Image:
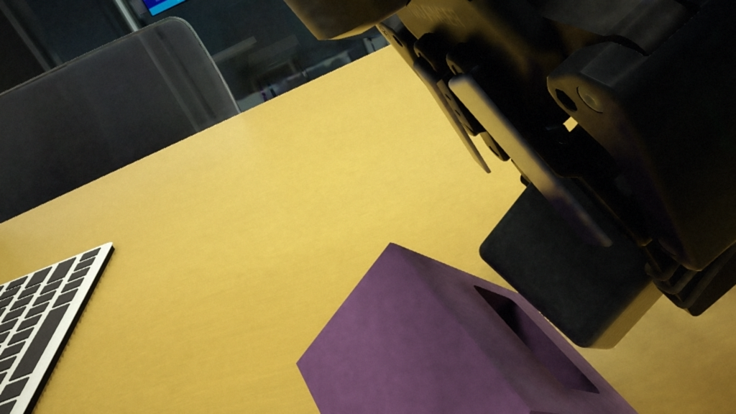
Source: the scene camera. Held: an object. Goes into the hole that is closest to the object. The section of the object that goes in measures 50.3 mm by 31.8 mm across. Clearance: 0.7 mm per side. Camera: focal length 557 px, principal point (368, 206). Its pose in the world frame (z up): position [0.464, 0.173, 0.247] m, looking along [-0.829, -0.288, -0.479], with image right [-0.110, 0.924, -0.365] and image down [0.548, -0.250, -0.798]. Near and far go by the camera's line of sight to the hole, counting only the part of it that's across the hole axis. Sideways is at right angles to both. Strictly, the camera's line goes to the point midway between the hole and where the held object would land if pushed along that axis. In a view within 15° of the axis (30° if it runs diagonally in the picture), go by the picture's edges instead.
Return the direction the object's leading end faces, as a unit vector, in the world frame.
[0.30, -0.79, -0.53]
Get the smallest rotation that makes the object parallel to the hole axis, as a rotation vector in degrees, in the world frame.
[-1, 0, -1]
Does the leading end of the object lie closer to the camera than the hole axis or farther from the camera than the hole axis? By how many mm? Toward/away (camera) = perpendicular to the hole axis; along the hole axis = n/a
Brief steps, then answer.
Leading end at (538, 302), hole at (534, 337)
Gap along the axis ≈ 13.3 mm
Pushed straight in, it lands at (513, 329)
Its miss has a component of 8.2 px closer to the camera
Scale that way ≈ 0.64 px/mm
Offset = 8.2 / 0.64 = 12.8 mm
So: 12.8 mm closer
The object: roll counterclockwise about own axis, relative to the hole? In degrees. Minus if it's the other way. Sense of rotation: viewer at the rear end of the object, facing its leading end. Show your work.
Across its leading end, its midline runs from (491, 259) to (592, 352)
Matched to the hole, that would run from (495, 260) to (588, 351)
So it's rolled about 8° counterclockwise
So: +8
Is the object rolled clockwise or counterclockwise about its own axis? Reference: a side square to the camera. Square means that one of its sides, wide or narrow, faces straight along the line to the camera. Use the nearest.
clockwise
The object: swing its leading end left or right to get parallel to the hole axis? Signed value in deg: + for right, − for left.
-1
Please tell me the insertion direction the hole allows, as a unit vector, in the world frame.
[0.30, -0.80, -0.52]
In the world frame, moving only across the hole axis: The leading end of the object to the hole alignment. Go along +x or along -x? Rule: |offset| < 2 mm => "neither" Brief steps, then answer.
Move right ≈ 6.9 mm, along [0.55, 0.59, -0.59]
Move farther from the camera ≈ 12.9 mm, along [-0.78, 0.11, -0.61]
x: 6.9 × 0.55 + 12.9 × -0.78 = -6.3 mm
So: -x
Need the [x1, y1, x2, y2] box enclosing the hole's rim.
[469, 282, 603, 394]
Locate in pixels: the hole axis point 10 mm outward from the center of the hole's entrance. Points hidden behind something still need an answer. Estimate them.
(552, 317)
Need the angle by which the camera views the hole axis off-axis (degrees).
77
